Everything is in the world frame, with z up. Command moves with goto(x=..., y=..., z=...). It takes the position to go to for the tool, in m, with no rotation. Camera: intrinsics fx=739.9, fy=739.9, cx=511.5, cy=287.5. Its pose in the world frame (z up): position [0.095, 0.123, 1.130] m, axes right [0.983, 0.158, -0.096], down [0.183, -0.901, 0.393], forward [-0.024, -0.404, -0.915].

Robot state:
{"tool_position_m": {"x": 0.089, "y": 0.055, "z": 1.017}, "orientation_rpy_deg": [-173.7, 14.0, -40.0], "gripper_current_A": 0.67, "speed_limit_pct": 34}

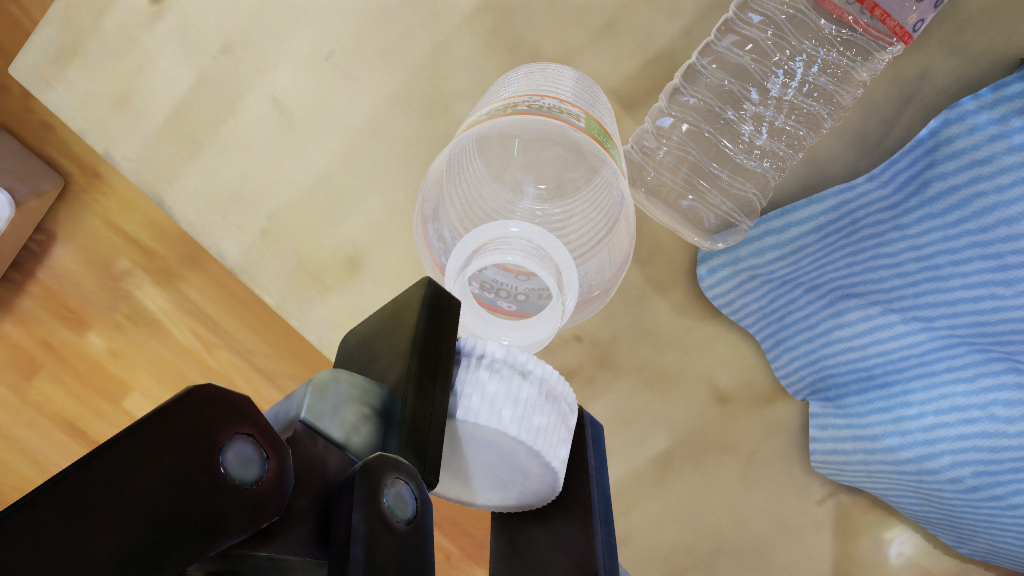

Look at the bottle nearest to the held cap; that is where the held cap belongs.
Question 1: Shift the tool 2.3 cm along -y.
goto(x=0.089, y=0.032, z=1.017)
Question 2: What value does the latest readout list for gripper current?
0.67 A
